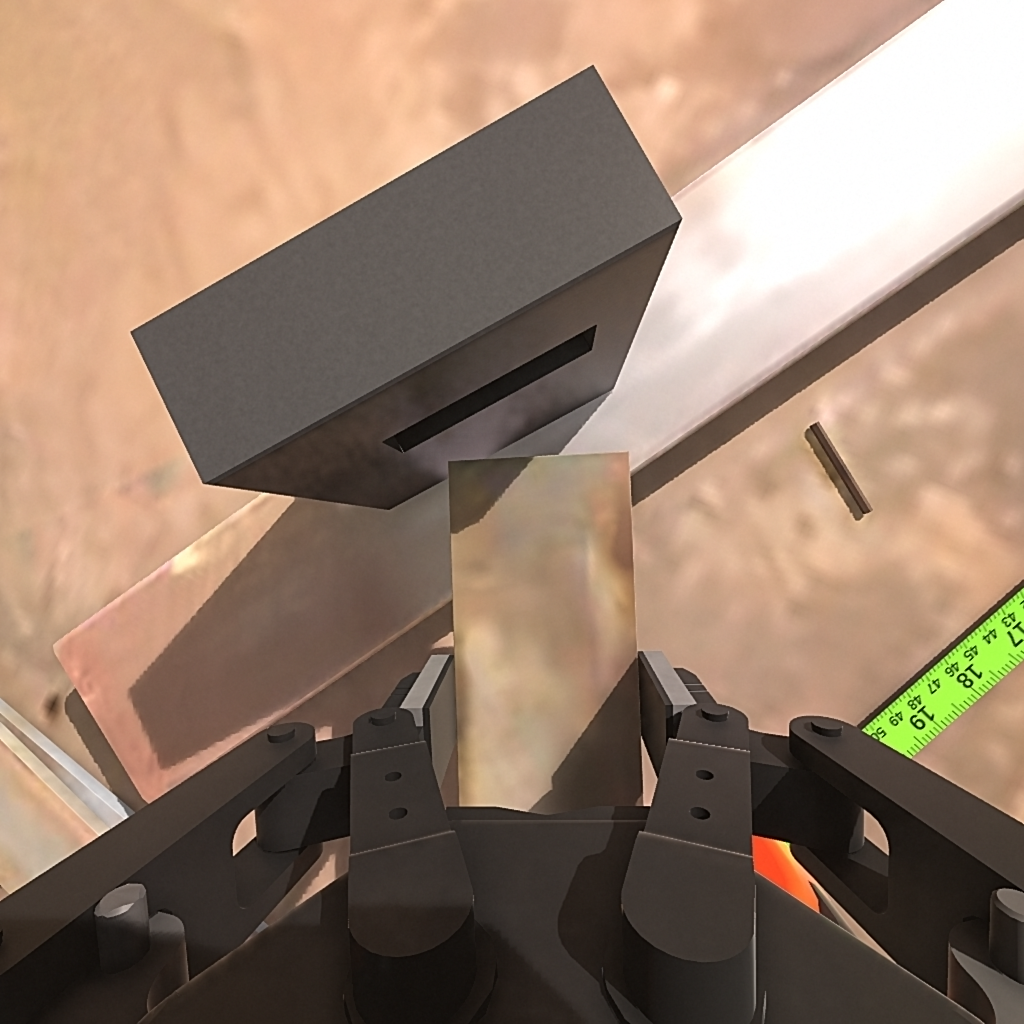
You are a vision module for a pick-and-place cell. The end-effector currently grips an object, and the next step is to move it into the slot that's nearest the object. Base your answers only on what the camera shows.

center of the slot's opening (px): [492, 393]
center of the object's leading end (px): [537, 458]
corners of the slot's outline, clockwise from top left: [381, 441], [597, 323], [591, 350], [402, 453]
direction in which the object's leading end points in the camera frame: [-0.05, -1.00, 0.03]
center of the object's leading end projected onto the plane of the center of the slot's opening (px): [512, 410]
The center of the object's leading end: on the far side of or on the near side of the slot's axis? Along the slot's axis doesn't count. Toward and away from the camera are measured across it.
far side
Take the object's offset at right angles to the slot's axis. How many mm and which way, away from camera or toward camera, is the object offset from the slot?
24.9 mm away from the camera.
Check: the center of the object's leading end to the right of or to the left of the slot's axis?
right
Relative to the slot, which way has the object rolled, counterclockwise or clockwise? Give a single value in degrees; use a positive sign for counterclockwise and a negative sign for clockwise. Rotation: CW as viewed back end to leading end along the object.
-1
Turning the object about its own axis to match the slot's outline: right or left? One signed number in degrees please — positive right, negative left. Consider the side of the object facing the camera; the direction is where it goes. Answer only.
-1
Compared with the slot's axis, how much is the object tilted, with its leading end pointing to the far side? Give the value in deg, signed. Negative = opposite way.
0
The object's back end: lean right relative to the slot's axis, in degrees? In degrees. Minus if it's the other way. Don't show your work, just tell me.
-25
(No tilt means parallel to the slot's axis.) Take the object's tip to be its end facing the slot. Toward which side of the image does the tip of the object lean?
Right
